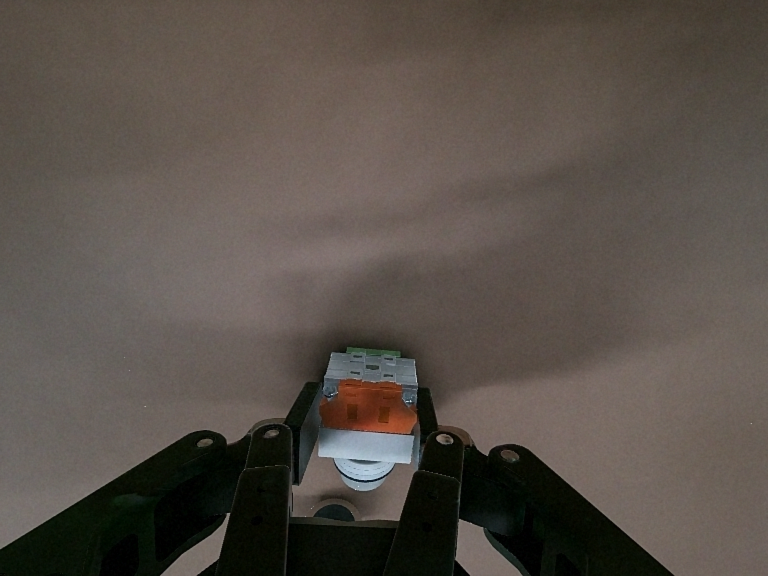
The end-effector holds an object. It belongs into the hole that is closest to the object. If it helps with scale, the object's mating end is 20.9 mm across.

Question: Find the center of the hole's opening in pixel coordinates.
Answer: [332, 524]
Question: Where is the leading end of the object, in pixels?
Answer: [363, 471]
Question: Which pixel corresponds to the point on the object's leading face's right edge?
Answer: [386, 471]
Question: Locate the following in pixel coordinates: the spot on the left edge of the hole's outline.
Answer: [309, 524]
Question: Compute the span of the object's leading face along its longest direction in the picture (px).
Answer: 47
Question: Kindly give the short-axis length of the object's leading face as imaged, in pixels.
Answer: 39
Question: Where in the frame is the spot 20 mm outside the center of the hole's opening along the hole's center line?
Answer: [333, 494]
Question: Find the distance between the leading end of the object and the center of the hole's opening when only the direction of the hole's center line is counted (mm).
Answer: 32.4
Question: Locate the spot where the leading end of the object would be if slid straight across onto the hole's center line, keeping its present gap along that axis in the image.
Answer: [334, 474]
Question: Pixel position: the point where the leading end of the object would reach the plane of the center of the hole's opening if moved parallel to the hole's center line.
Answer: [359, 521]
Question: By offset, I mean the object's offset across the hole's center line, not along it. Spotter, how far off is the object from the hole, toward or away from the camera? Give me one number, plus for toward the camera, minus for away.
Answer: -2.0 mm
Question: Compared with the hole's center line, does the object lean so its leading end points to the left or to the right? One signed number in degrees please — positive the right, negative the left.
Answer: -1
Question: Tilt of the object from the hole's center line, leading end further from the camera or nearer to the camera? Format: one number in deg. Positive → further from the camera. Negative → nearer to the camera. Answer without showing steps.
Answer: 0
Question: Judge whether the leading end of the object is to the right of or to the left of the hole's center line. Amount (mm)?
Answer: 12.9 mm right
